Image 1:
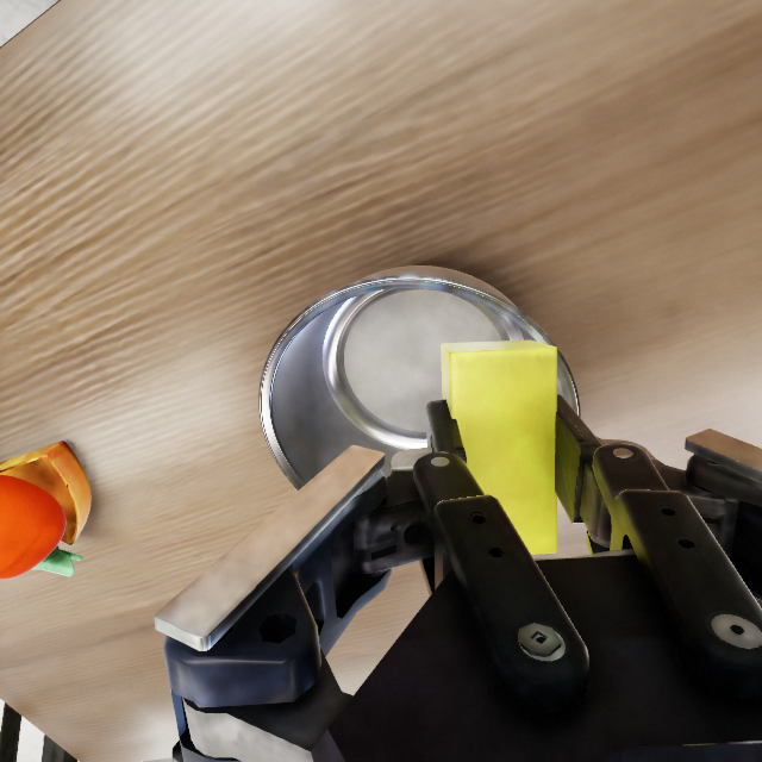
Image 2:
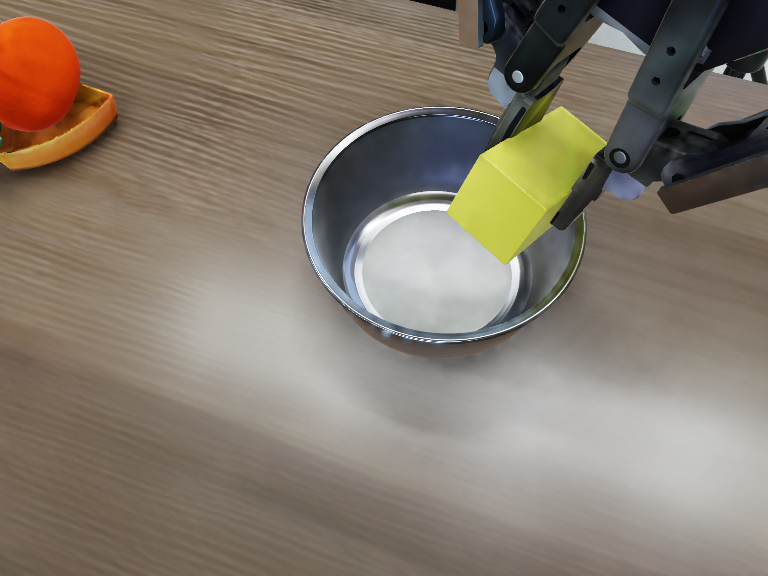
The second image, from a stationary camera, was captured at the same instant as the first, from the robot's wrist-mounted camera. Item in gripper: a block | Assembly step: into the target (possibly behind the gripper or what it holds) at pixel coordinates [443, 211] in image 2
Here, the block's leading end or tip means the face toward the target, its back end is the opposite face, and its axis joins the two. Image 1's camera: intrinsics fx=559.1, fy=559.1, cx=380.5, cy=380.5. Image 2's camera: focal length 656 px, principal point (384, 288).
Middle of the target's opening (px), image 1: (414, 428)
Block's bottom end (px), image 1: (487, 431)
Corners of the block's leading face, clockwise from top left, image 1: (440, 343), (531, 338), (532, 514), (446, 518)
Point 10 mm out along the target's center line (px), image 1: (411, 445)
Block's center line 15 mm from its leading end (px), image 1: (496, 443)
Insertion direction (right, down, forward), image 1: [0.14, -0.50, 0.85]
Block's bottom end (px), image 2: (515, 209)
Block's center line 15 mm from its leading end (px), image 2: (534, 181)
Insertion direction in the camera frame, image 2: [0.02, 0.48, 0.88]
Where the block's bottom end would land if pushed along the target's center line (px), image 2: (509, 231)
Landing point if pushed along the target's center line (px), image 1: (486, 405)

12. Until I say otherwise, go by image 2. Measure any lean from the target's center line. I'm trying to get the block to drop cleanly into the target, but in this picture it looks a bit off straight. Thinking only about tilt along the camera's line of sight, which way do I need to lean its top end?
Toward the camera

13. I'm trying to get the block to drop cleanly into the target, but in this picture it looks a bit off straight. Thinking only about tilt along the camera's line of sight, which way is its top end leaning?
Away from the camera

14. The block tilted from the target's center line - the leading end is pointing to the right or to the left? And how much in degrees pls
18° left

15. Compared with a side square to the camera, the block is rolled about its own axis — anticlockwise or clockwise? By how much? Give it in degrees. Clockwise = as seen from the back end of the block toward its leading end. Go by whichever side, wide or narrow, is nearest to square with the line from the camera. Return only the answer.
11° clockwise

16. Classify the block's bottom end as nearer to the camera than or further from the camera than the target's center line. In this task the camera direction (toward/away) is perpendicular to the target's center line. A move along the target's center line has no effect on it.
Nearer

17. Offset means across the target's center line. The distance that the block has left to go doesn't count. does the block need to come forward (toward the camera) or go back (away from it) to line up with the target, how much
back, 4.2 mm

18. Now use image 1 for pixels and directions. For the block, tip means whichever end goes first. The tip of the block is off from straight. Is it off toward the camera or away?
away

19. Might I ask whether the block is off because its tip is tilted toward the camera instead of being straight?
No
